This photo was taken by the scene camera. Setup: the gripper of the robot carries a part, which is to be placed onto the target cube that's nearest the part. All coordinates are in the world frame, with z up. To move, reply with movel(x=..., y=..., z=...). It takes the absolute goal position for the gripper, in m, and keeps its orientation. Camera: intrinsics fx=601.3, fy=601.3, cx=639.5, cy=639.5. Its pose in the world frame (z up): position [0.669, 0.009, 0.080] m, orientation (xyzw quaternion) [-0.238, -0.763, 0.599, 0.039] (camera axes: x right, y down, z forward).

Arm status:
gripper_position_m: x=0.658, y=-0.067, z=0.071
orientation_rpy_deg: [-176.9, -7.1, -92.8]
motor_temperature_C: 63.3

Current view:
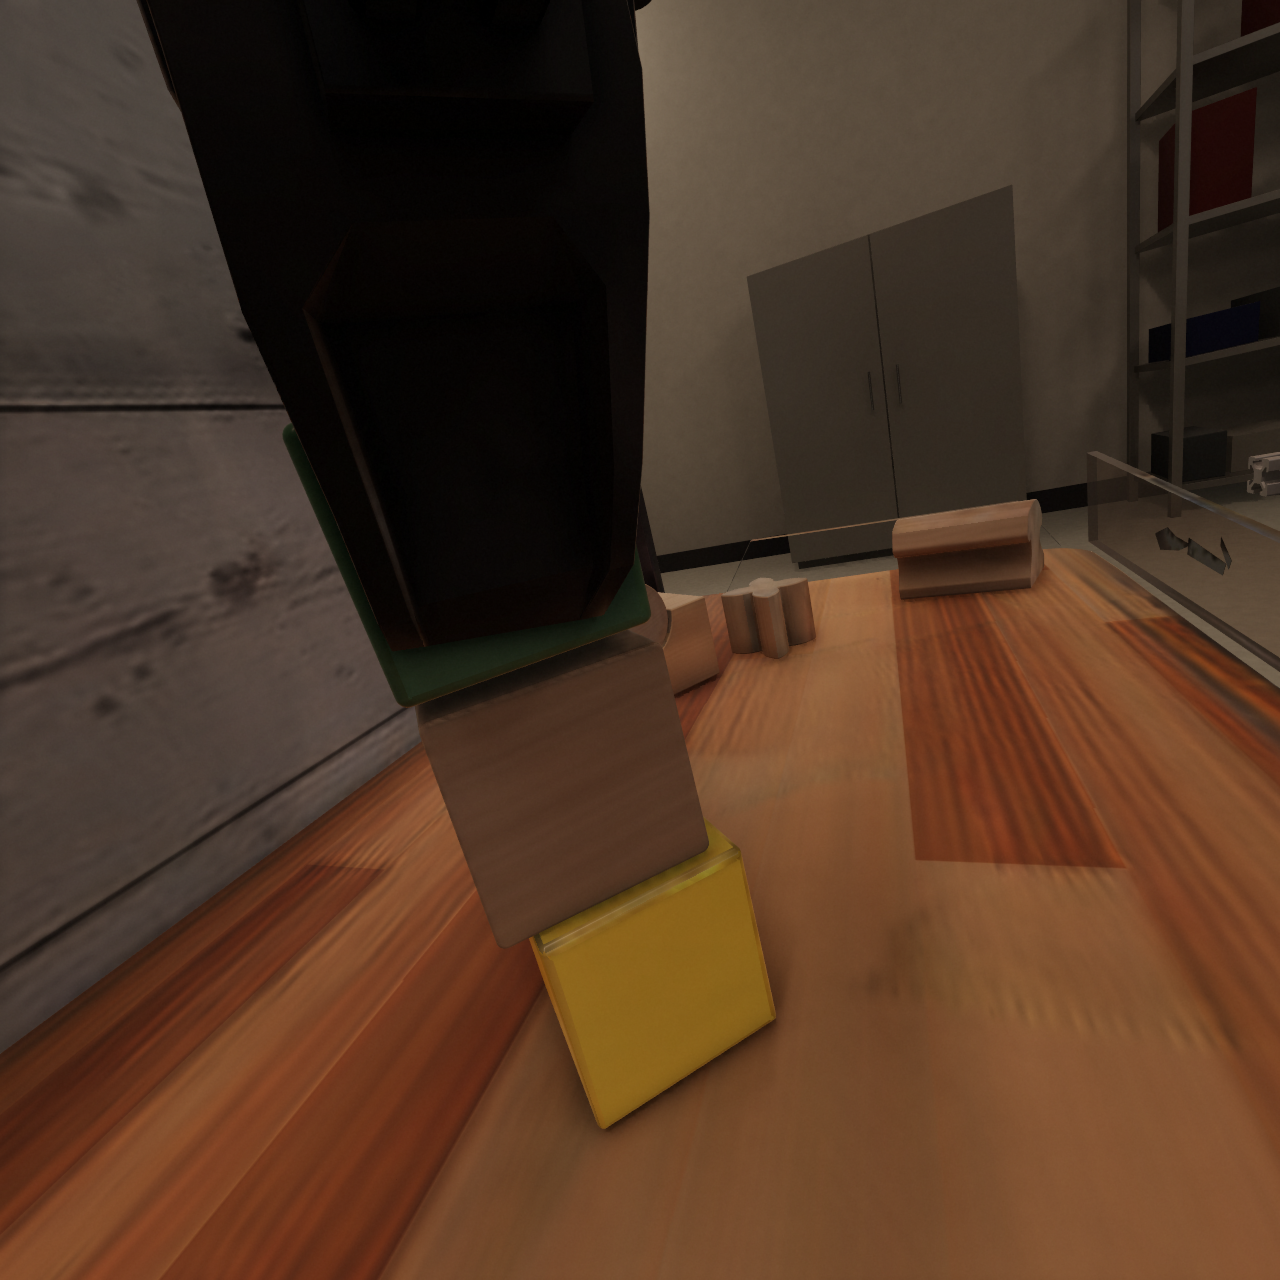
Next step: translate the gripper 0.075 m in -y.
movel(x=0.658, y=-0.142, z=0.071)
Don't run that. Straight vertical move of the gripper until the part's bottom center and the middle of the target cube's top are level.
movel(x=0.658, y=-0.067, z=0.067)
